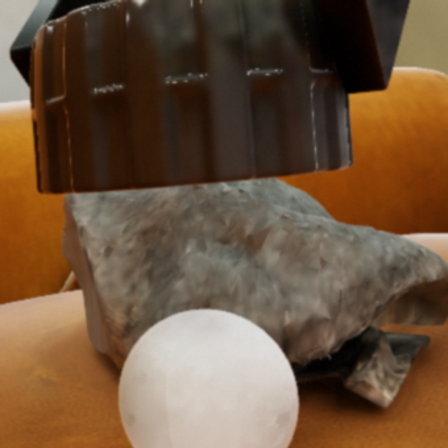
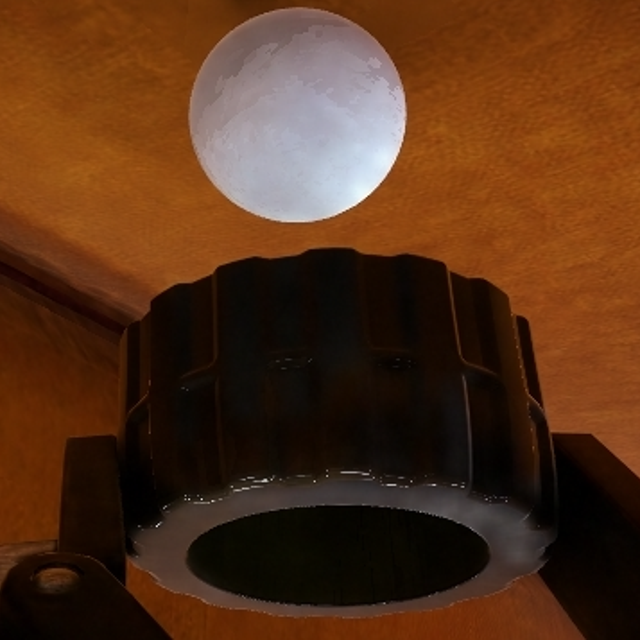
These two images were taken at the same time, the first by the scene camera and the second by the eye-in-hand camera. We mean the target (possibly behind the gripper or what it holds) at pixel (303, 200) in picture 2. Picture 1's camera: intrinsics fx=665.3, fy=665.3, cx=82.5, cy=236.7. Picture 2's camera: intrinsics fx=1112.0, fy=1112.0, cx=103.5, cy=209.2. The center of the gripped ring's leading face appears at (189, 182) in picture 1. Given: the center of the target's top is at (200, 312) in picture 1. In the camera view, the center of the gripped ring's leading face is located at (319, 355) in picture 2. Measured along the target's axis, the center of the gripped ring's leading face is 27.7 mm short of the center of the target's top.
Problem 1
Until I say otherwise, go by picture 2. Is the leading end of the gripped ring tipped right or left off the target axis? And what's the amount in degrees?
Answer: 0.5° right
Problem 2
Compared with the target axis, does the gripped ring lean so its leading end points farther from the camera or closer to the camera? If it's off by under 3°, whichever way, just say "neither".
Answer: neither
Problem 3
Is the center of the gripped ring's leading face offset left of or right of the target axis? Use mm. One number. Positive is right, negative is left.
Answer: 0
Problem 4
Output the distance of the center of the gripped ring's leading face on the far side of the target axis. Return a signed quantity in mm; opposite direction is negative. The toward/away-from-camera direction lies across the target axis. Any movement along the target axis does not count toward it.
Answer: 3
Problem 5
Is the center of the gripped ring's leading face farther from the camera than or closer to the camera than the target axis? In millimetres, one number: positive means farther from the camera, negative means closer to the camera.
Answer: 3
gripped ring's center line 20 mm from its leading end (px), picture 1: (182, 81)
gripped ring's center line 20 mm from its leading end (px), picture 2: (328, 479)
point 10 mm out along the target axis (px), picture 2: (307, 250)
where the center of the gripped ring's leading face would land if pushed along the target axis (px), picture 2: (306, 209)
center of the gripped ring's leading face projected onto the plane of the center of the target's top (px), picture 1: (198, 315)
